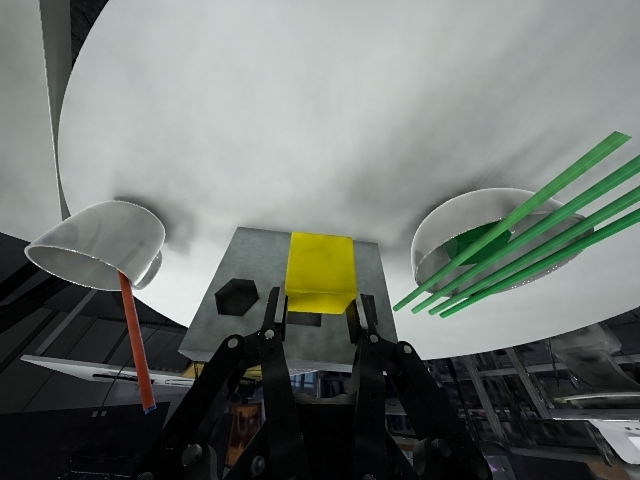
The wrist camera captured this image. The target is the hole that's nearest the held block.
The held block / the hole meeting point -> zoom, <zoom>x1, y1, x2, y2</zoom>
<zoom>240, 240, 390, 390</zoom>
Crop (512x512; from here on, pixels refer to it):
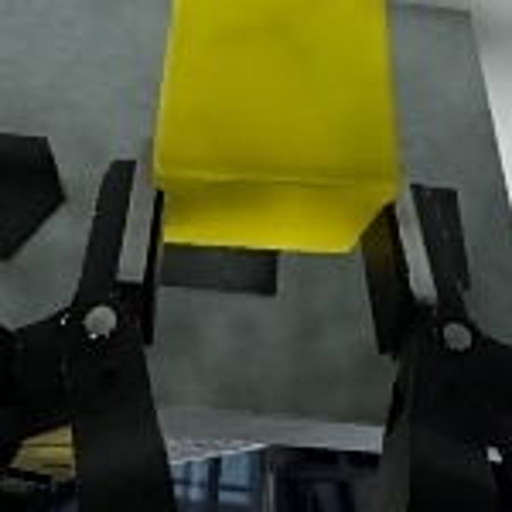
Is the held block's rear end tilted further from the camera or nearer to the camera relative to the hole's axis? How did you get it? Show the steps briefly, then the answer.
Leading end at [256, 156]
30 mm back along its center line: [268, 109]
If it were straight, that would be at [269, 95]
The difference has a component of 12.9 px nearer to the camera
At about 3.47 px/mm, that's 12.9 / 3.47 = 3.7 mm
Its rear end leans asin(3.7 / 30) = 7° that way, so its leading end points further from the camera
So: nearer
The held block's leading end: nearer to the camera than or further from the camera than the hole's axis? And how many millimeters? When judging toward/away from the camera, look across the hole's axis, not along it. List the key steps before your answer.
Leading end at [256, 156], hole at [205, 212]
Gap along the axis ≈ 53.7 mm
Pushed straight in, it lands at [239, 235]
Its miss has a component of 17.9 px nearer to the camera
Scale that way ≈ 2.86 px/mm
Offset = 17.9 / 2.86 = 6.3 mm
So: 6.3 mm nearer
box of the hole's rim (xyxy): [115, 138, 282, 296]
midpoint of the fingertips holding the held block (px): [265, 163]
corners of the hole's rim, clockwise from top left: [144, 138], [282, 153], [276, 296], [115, 282]
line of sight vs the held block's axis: 22°
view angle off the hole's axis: 24°
